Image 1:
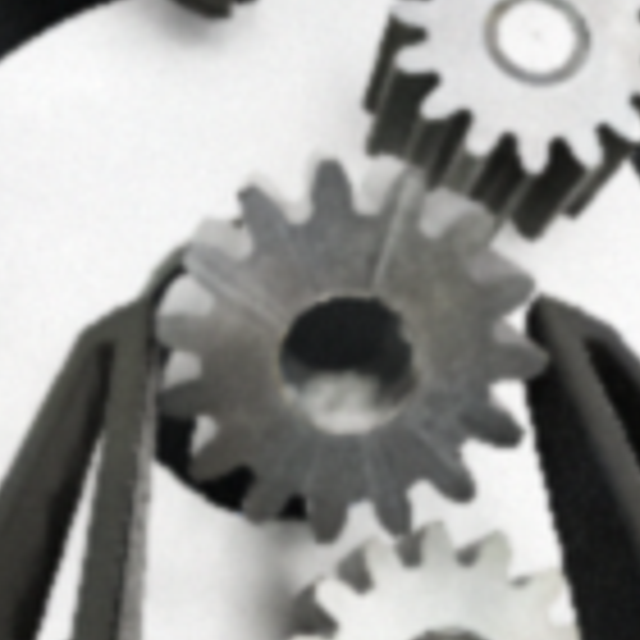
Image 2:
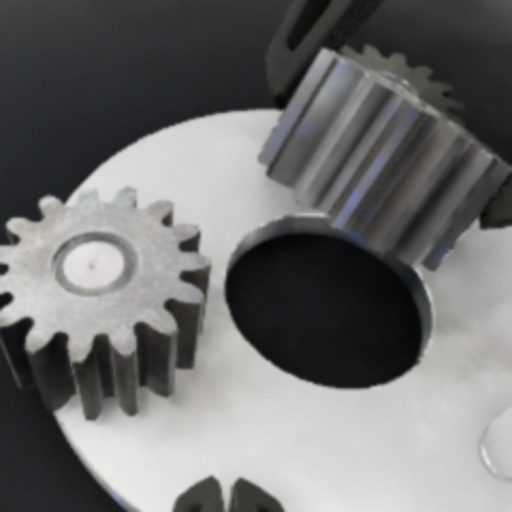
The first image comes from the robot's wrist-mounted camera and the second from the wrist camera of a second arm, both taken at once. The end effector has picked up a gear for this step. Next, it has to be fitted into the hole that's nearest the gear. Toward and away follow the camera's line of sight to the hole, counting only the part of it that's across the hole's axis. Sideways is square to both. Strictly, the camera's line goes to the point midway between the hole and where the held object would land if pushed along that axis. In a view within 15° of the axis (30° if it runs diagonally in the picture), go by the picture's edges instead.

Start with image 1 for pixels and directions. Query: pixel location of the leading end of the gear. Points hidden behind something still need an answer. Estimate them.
[333, 317]

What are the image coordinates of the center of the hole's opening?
[283, 360]

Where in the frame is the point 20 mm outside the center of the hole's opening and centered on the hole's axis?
[296, 317]

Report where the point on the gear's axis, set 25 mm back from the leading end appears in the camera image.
[346, 362]

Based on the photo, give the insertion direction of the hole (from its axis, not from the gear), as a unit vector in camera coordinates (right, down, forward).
[-0.06, 0.20, 0.98]

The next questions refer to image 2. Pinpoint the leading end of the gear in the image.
[351, 206]

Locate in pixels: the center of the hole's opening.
[332, 293]

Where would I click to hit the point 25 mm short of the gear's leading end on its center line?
[417, 108]

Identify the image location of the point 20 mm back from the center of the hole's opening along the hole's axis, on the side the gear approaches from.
[356, 240]

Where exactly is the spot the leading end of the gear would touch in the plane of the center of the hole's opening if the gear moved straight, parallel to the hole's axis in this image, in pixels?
[321, 279]

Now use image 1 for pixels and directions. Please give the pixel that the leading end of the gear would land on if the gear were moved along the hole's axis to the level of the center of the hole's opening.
[310, 374]

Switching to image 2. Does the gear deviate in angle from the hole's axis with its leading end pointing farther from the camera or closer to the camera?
closer

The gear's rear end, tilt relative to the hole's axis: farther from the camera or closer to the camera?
farther

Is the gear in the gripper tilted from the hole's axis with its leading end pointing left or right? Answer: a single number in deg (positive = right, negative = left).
-10

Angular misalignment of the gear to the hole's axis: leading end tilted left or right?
left

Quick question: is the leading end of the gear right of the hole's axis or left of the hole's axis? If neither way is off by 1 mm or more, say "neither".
left

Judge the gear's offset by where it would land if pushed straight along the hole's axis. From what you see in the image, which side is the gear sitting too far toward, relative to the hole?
The left

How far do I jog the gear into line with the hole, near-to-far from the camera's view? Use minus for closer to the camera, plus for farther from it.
-2.9 mm
